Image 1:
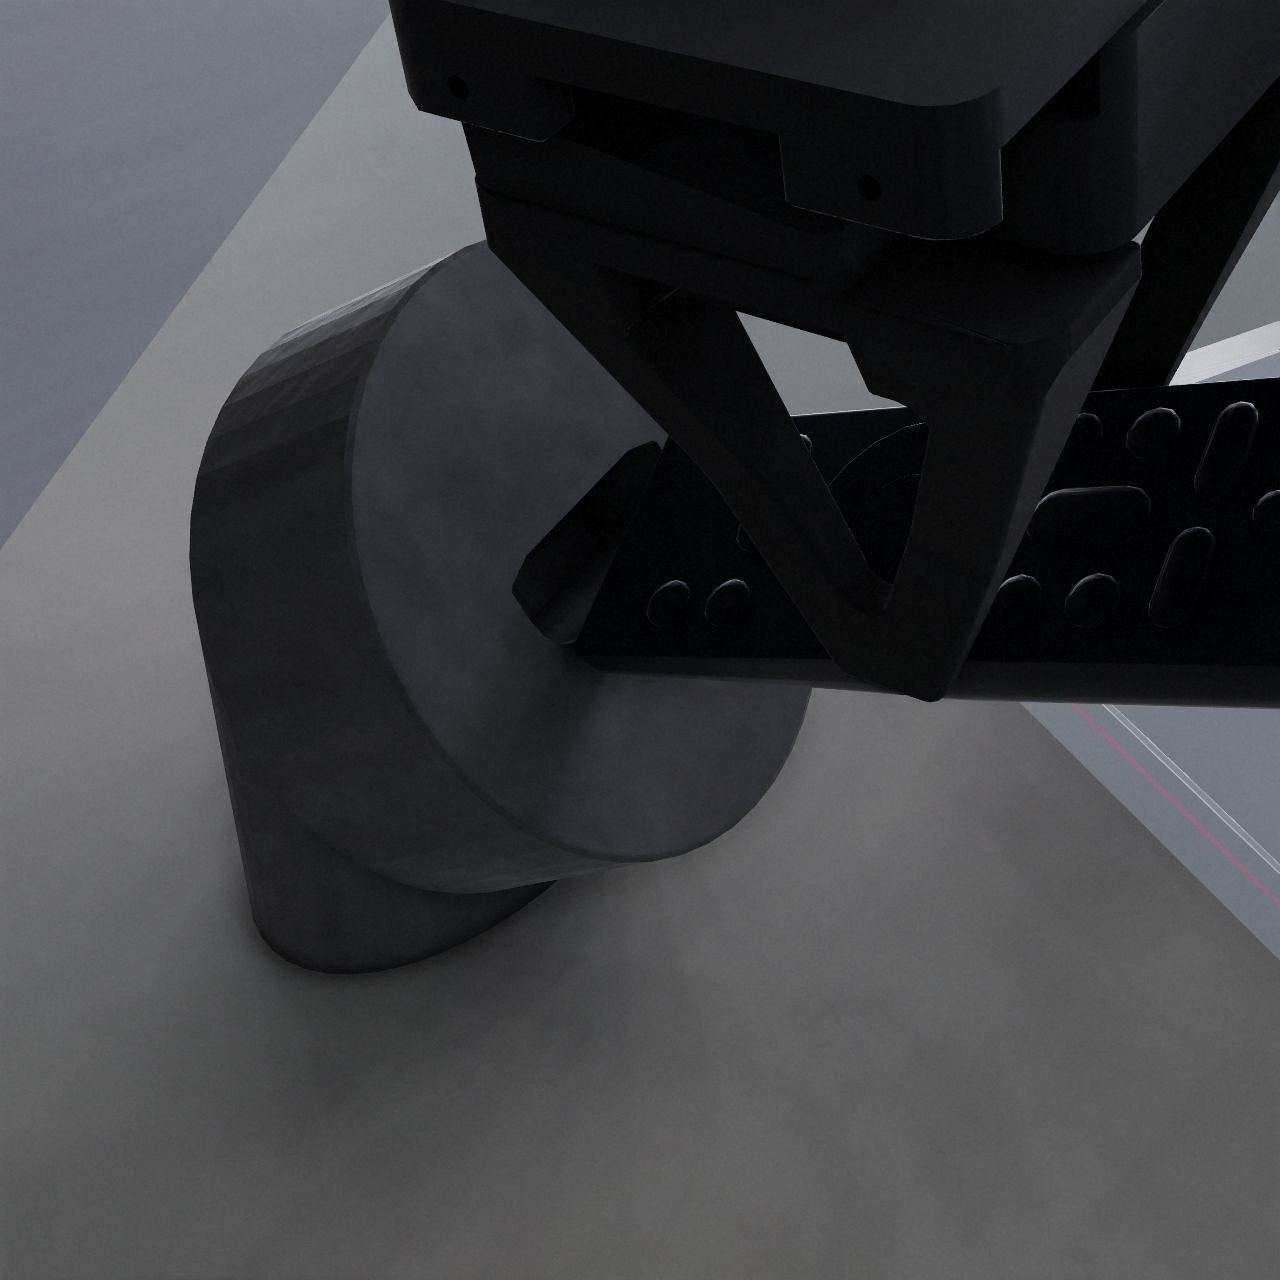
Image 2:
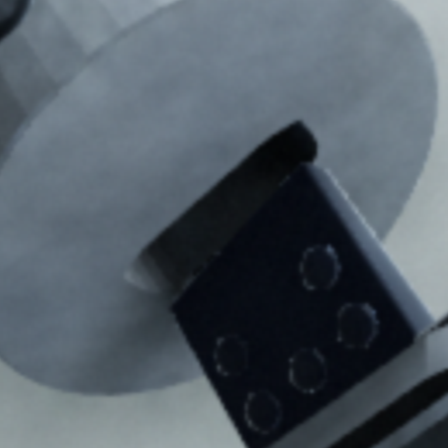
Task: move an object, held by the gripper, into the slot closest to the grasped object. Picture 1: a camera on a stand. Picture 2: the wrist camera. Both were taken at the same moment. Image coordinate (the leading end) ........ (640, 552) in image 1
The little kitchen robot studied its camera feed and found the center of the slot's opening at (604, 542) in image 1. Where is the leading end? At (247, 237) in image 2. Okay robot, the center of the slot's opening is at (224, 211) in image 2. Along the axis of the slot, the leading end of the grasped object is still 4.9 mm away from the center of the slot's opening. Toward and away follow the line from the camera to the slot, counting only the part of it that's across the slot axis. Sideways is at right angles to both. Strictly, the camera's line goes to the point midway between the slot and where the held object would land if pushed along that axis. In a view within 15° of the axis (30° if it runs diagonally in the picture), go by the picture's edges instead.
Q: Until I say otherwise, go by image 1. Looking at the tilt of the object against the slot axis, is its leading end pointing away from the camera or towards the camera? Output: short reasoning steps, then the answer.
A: If it were straight, the object would be seen about 46° from end-on
It's seen about 44° from end-on
Its back end leans 46 - 44 = 2° towards the camera, so its leading end points away from the camera
=> Away
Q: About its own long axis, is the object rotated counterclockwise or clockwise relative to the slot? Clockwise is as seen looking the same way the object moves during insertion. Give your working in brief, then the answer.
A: Across its leading end, its midline runs from (588, 668) to (690, 440)
Matched to the slot, that would run from (558, 630) to (717, 478)
So it's rolled about 23° counterclockwise
=> Counterclockwise
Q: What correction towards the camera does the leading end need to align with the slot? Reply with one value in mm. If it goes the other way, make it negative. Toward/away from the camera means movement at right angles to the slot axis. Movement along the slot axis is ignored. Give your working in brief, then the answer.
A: Image 1: leading end at (640, 552), slot at (604, 542)
Image 2: leading end at (247, 237), slot at (224, 211)
Let g be the gap along the axis, d the offset away from image 1's camera, and s the offset downward in image 1
s ≈ 2.9 mm
In image 1 it looks 4.3 mm out along the axis: 0.71 g + 0.7 d = 4.3
In image 2 it looks 0.3 mm across the axis (right is positive): 0.96 d - 0.27 s = 0.3
Solving: g = 4.9 mm, d = 1.1 mm
=> 1.1
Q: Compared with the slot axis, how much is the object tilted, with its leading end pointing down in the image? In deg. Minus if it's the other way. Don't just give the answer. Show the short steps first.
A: Leading end at (640, 552)
50 mm back along its center line: (916, 547)
If it were straight, that would be at (910, 467)
The difference has a component of 77.6 px down in the image
At about 7.88 px/mm, that's 77.6 / 7.88 = 9.8 mm
Its back end leans asin(9.8 / 50) = 11° that way, so its leading end points up in the image
=> -11
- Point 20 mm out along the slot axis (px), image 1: (704, 510)
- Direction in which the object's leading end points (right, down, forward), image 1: [-0.70, -0.01, 0.71]
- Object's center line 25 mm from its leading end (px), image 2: (321, 357)
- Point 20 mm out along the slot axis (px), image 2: (286, 290)
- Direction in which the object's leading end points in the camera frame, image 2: [-0.48, -0.73, 0.49]
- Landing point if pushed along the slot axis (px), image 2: (233, 218)
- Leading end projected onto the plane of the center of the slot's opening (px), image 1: (616, 559)
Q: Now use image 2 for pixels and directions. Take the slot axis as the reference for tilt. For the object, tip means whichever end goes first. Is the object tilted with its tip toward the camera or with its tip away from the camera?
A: It's tilted 10° with its tip toward the camera.
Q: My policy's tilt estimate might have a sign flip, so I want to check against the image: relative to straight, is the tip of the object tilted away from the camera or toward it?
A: The tip is tilted toward the camera.
